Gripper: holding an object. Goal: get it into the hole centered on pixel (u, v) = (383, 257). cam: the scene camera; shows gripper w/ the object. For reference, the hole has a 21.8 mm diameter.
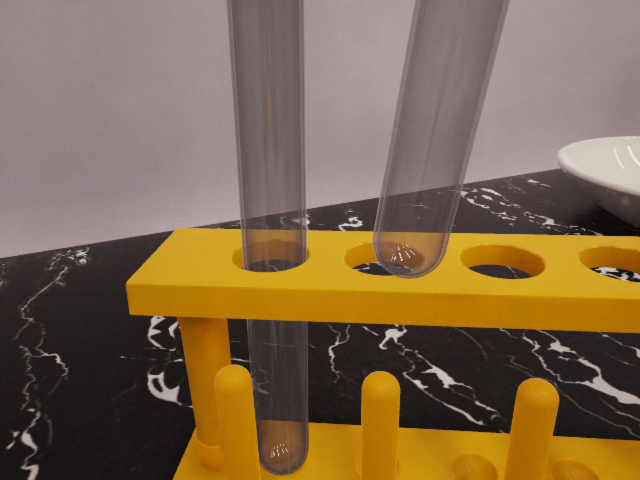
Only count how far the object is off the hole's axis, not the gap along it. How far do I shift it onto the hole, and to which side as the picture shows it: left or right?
5 mm to the left
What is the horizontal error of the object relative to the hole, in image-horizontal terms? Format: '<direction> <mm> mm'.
right 5 mm
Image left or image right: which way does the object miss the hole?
Image right
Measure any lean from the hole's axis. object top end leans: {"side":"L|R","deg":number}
{"side":"R","deg":8.2}
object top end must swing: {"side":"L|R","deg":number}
{"side":"L","deg":8.2}
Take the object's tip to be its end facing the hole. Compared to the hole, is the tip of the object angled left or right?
Left.
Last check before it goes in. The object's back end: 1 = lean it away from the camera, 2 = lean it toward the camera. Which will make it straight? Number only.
1
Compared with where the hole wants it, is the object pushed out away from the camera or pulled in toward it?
Pulled in
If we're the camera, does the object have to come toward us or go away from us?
away from us
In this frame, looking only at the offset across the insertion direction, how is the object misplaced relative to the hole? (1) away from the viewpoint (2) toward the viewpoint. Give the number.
2
